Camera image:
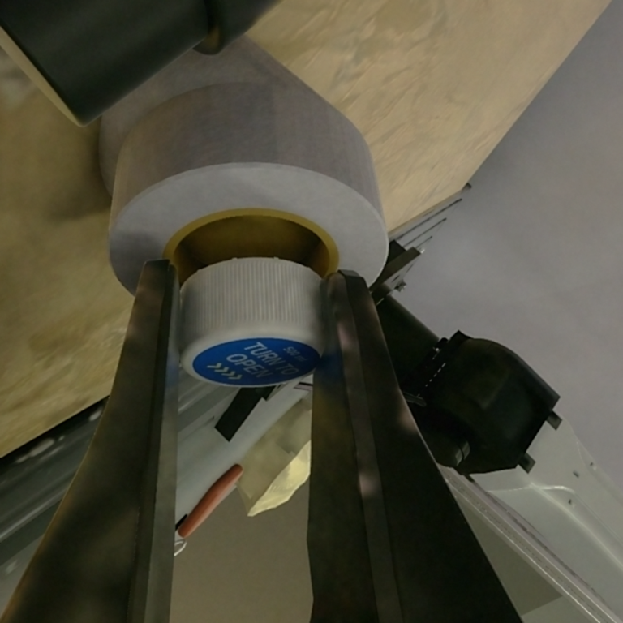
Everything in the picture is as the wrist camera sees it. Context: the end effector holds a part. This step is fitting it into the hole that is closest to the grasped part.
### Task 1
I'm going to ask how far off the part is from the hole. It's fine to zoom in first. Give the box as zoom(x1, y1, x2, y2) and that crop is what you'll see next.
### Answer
zoom(60, 150, 350, 440)
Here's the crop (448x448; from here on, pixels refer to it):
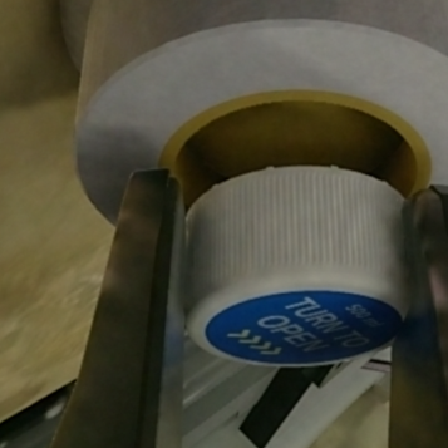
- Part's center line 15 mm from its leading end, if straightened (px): [303, 326]
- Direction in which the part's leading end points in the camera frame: [-0.09, -0.89, 0.45]
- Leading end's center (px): [300, 225]
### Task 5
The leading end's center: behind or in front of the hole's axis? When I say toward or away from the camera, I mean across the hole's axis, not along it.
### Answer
Behind
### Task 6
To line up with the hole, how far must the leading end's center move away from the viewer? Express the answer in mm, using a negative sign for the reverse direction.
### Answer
-6
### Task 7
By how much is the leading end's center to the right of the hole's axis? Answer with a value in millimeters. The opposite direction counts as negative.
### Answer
0
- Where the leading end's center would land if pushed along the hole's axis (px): [299, 206]
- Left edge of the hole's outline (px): [174, 183]
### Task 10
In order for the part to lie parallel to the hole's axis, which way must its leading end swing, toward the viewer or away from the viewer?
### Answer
Away
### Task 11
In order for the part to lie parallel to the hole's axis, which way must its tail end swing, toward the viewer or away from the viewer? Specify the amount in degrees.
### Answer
Toward, 3 degrees
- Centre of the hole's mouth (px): [297, 179]
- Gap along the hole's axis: 3 mm
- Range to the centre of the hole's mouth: 11.0 cm
